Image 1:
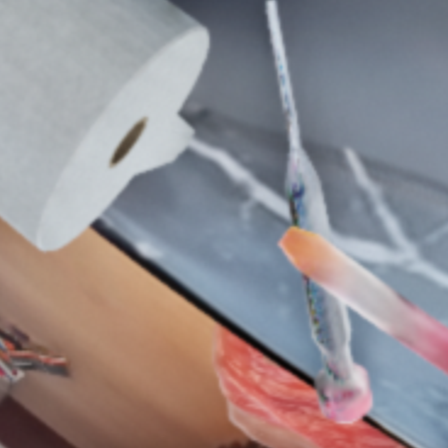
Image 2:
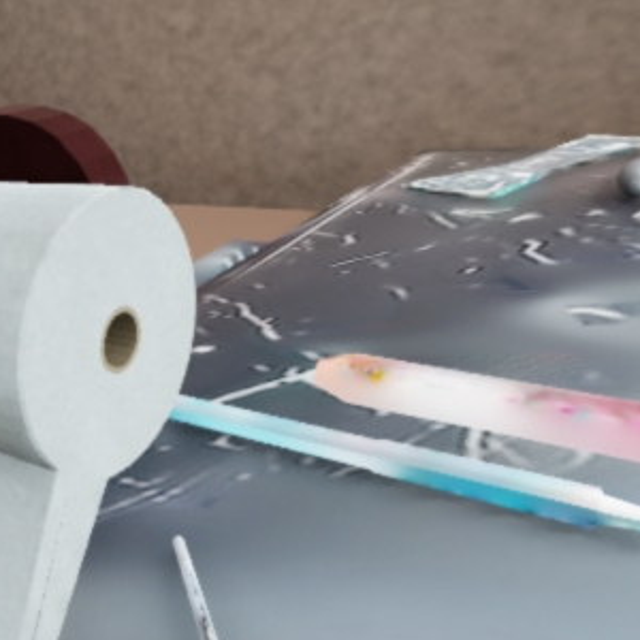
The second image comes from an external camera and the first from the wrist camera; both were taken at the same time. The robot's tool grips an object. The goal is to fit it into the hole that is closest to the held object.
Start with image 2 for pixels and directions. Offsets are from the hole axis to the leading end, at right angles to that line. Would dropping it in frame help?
Yes
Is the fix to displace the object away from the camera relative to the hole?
No
